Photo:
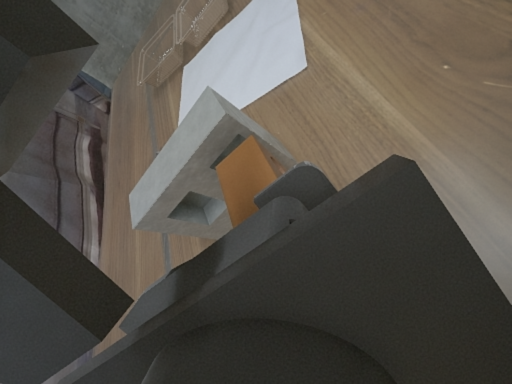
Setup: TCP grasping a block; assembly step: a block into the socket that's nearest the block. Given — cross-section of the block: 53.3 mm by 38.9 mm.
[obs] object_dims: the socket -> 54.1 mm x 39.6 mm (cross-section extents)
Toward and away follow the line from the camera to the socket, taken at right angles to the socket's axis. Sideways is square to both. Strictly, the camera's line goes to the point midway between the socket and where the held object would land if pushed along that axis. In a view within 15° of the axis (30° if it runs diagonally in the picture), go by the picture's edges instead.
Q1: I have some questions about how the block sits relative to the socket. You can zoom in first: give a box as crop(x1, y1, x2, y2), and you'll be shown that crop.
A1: crop(170, 40, 320, 190)
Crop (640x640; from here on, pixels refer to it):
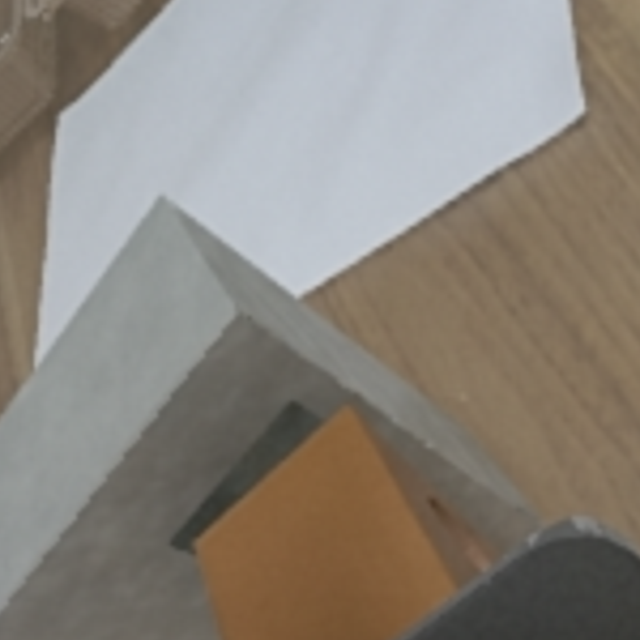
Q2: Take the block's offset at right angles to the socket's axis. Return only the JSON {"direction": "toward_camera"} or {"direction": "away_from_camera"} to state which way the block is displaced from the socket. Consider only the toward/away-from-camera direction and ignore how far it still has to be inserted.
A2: {"direction": "toward_camera"}
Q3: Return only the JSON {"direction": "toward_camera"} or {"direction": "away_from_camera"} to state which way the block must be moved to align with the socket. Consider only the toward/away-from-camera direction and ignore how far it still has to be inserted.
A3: {"direction": "away_from_camera"}
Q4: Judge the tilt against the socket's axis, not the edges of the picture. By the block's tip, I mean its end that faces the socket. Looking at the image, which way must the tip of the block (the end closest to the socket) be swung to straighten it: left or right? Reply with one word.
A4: left
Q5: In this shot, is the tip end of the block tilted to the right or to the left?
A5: It's tilted to the right.
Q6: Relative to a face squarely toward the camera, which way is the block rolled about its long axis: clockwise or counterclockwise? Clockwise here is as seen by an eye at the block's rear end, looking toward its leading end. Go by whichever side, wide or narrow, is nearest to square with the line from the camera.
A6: Counterclockwise
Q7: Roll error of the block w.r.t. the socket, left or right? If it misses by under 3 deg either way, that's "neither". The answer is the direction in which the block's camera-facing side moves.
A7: Right
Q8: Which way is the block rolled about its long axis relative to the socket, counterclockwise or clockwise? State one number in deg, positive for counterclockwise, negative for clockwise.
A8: -7
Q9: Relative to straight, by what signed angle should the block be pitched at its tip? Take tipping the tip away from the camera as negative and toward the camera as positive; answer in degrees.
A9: +8°
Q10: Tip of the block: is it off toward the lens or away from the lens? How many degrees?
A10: Away from the lens, 8°
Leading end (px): [355, 547]
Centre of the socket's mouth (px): [317, 521]
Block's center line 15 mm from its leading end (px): [379, 594]
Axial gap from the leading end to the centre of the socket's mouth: 20.4 mm
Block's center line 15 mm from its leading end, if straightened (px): [387, 598]
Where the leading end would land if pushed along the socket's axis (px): [317, 485]
